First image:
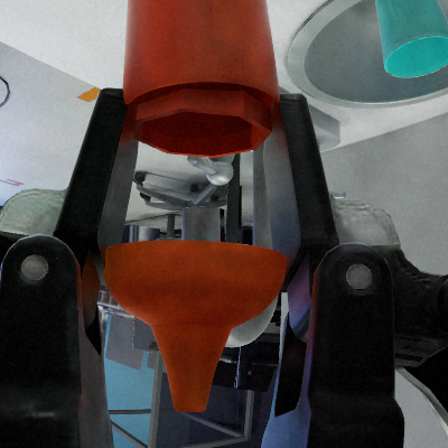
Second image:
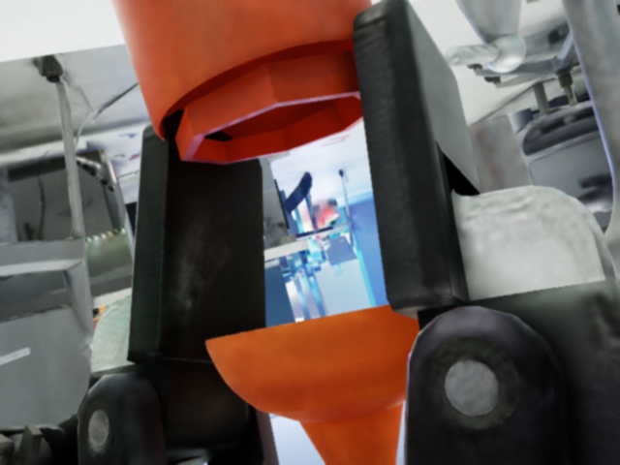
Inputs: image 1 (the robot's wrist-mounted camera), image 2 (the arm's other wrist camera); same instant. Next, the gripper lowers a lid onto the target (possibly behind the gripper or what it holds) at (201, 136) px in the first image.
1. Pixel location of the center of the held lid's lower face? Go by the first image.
(194, 262)
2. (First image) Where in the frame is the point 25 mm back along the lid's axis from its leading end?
(183, 389)
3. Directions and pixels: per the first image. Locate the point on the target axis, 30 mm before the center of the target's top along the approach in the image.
(193, 280)
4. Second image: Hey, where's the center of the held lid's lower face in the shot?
(331, 313)
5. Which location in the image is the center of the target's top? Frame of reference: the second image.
(283, 132)
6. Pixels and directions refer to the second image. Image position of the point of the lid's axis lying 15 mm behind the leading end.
(350, 423)
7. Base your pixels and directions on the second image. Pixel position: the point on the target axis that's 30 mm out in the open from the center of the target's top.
(339, 337)
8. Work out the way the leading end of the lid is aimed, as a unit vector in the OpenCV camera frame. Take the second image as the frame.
[-0.16, -0.97, 0.16]
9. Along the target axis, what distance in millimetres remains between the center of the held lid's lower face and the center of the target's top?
26.4 mm
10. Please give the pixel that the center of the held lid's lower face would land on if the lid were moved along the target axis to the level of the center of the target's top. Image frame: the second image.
(282, 133)
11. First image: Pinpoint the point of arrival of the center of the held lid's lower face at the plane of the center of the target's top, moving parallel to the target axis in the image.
(200, 136)
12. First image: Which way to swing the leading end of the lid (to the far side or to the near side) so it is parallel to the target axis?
Near side
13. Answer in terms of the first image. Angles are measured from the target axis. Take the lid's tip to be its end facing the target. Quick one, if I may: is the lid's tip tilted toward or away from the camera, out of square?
Away
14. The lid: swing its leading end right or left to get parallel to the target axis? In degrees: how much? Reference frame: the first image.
Left, 1°
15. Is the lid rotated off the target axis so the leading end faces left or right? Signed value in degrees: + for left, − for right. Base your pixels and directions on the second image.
-6
